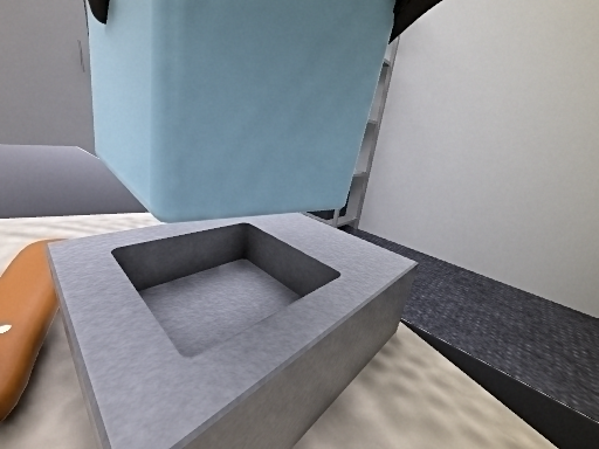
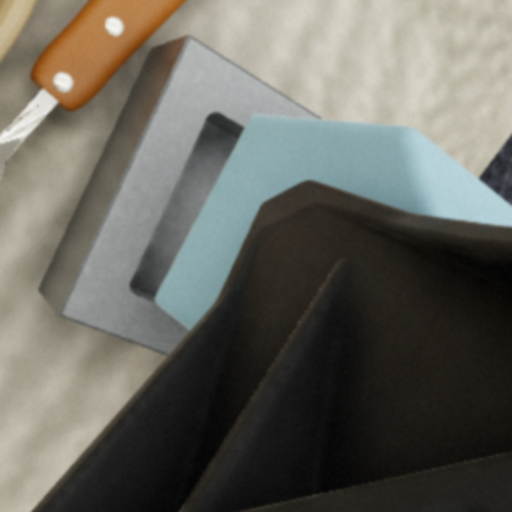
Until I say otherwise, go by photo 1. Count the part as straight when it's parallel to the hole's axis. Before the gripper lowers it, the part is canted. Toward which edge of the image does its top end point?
Right
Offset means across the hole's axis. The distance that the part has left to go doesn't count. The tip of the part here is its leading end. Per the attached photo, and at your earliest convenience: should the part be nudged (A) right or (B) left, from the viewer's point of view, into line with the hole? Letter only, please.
A
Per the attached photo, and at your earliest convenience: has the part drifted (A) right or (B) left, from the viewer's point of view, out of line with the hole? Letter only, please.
B
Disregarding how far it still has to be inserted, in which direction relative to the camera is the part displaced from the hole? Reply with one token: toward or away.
toward
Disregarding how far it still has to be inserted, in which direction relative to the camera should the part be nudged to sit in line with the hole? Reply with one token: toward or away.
away
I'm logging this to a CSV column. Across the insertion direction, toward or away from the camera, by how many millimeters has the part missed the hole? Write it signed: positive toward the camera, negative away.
2.4
